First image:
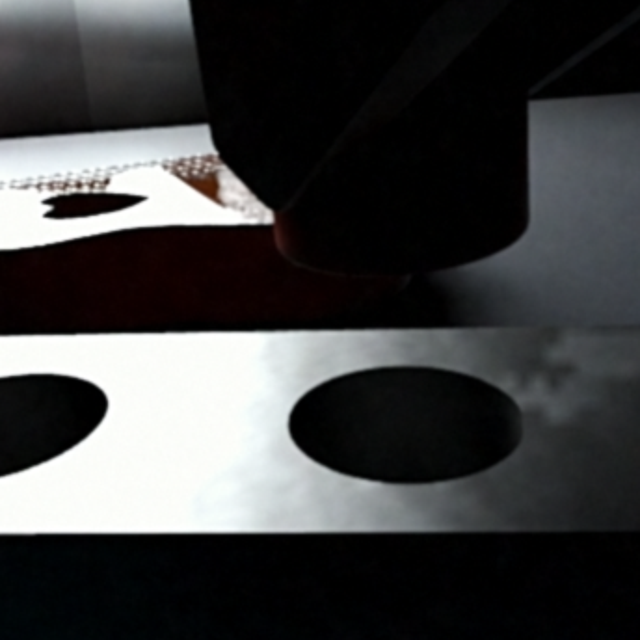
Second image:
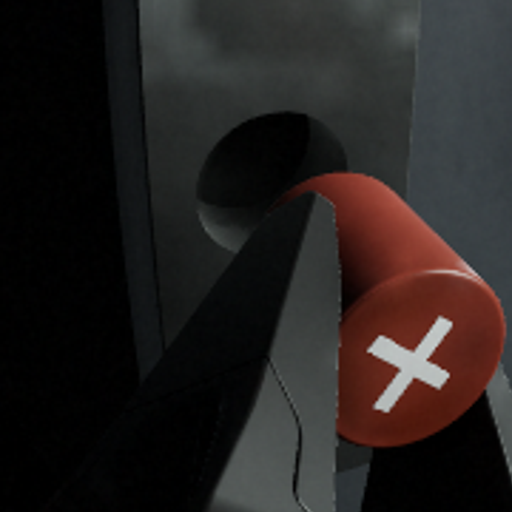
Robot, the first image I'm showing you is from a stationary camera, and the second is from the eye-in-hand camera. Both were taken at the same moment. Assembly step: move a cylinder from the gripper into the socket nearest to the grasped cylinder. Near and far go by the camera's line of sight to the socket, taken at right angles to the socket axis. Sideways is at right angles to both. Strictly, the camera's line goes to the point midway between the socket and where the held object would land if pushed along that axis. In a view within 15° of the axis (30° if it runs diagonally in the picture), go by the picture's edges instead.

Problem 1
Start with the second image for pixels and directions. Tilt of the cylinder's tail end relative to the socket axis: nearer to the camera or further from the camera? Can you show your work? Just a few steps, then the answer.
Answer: If it were straight, the cylinder would be seen about 40° from end-on
It's seen about 36° from end-on
Its tail end leans 40 - 36 = 4° nearer to the camera, so its leading end points further from the camera
Final answer: Nearer
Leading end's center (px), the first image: (400, 234)
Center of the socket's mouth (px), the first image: (404, 416)
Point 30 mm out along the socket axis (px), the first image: (403, 183)
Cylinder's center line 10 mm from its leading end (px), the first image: (394, 149)
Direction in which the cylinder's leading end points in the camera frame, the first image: [0.12, 0.92, 0.38]
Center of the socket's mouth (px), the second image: (274, 187)
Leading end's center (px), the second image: (329, 253)
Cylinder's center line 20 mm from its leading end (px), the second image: (381, 317)
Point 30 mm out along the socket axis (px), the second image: (340, 275)
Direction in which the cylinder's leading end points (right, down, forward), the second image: [-0.42, -0.32, 0.85]
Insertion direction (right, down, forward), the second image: [-0.44, -0.38, 0.81]
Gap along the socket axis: 23.9 mm
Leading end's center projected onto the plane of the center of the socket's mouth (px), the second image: (277, 185)
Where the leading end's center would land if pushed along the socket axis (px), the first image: (402, 414)
